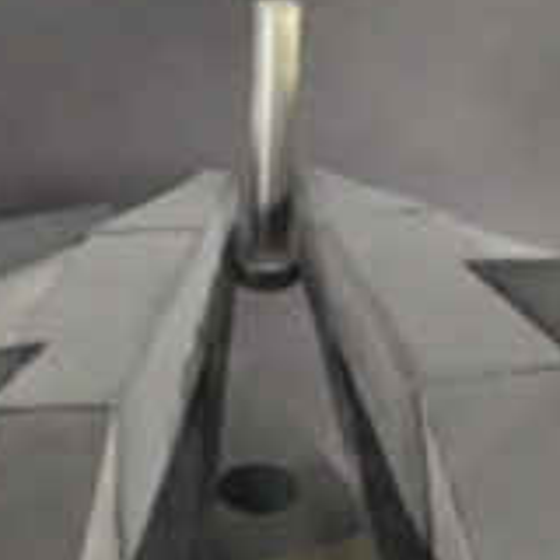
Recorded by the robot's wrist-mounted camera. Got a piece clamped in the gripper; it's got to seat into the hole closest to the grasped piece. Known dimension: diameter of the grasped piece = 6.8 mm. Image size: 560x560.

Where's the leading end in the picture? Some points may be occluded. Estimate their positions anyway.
(266, 278)

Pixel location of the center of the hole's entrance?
(257, 488)

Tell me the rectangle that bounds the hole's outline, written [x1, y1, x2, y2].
[215, 463, 299, 514]

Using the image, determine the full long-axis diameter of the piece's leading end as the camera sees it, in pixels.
68 px

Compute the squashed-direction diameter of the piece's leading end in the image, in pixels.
31 px

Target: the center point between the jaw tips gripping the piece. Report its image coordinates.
(264, 197)

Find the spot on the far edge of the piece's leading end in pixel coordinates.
(266, 262)

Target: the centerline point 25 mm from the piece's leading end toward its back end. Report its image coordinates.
(273, 42)

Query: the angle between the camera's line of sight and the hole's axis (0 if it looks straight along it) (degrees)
54.8°

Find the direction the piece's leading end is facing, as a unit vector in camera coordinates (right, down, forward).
[-0.03, 0.95, 0.32]

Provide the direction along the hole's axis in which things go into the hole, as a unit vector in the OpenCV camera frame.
[-0.04, 0.94, 0.34]

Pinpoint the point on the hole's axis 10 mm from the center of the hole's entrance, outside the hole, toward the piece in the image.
(260, 402)

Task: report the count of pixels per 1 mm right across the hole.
9.9

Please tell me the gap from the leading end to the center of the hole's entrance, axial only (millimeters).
21.2 mm

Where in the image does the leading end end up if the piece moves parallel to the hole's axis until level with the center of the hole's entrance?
(261, 459)

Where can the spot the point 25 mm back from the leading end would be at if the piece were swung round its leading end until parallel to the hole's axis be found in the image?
(273, 43)

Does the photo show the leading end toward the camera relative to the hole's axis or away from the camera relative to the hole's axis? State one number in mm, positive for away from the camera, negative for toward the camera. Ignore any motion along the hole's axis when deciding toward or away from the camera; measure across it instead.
5.0

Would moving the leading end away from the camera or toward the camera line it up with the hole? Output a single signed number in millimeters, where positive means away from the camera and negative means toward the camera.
-5.0

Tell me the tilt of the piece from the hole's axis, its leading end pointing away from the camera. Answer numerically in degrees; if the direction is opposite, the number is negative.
-0.9

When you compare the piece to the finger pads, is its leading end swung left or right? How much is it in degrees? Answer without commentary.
Left, 5.1°
